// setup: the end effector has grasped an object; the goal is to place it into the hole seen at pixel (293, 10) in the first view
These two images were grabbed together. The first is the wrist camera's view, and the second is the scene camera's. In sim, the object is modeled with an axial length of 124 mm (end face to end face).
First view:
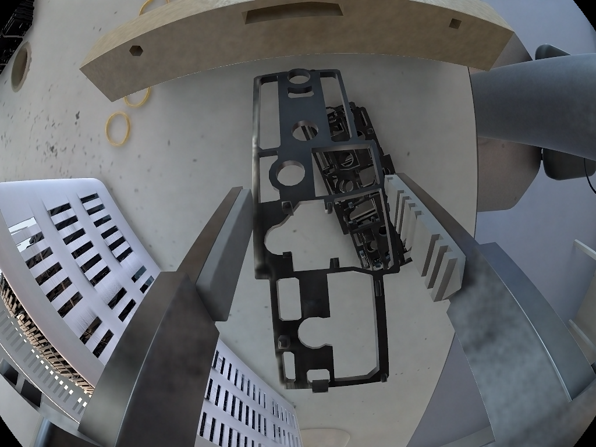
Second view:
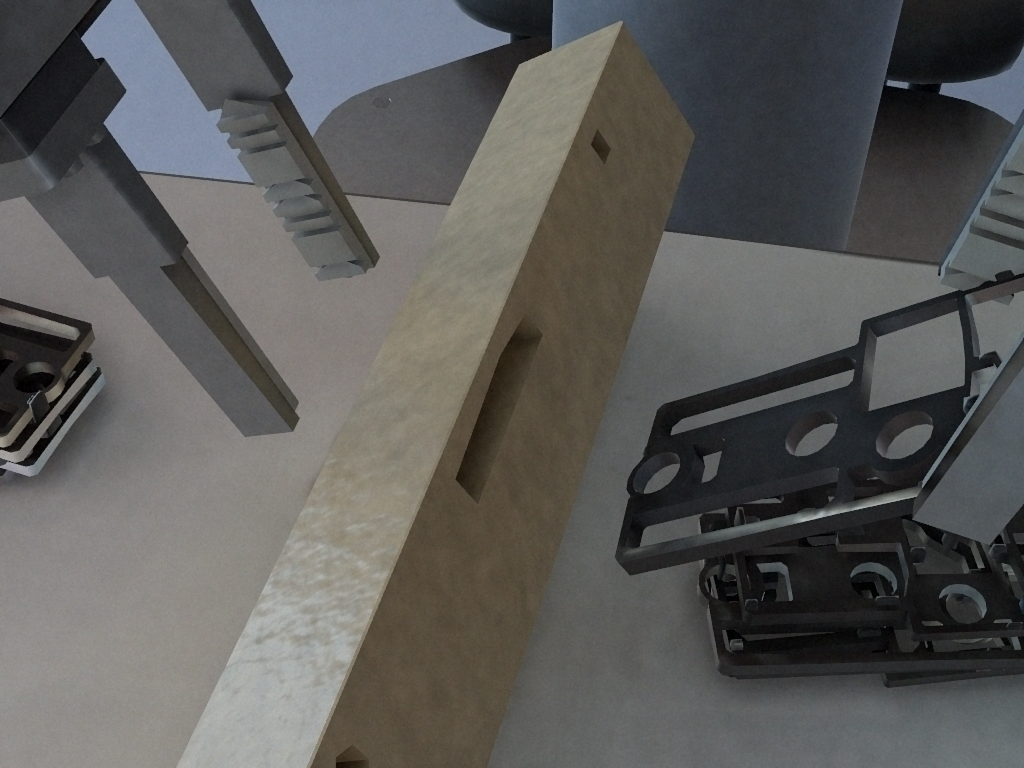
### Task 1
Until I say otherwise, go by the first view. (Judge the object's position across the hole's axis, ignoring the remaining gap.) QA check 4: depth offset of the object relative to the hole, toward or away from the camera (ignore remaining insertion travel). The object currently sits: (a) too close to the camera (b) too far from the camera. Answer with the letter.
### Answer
b

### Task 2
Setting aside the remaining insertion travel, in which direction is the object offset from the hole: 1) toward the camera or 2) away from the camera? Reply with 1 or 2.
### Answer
2

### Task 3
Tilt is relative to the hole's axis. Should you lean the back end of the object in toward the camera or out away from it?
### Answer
away

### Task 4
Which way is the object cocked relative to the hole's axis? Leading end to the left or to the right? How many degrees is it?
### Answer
1.3 deg left

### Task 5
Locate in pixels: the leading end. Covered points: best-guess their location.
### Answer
(296, 71)

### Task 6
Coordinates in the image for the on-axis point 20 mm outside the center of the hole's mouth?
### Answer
(295, 32)

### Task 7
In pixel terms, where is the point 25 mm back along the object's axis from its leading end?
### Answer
(300, 109)

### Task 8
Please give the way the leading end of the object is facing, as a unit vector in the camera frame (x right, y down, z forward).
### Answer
[-0.08, -0.96, 0.27]

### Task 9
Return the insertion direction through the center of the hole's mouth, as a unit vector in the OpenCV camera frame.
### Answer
[-0.05, -0.97, 0.24]

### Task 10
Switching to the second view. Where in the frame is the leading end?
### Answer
(631, 489)

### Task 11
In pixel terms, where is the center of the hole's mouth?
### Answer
(500, 400)

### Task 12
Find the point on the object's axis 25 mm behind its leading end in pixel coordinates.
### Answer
(751, 457)

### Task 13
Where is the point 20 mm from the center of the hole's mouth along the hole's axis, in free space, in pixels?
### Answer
(592, 375)

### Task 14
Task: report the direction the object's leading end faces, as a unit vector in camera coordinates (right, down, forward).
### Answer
[-0.78, 0.26, 0.57]

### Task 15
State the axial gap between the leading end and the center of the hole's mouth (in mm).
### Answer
12.3

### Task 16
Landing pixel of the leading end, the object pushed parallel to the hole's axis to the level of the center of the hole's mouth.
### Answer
(576, 501)

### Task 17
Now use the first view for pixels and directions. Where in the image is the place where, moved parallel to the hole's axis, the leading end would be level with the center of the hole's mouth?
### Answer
(294, 55)

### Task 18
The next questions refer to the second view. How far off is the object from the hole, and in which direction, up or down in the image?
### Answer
20.9 mm down

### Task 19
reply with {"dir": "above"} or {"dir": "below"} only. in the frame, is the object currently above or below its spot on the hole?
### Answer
{"dir": "below"}
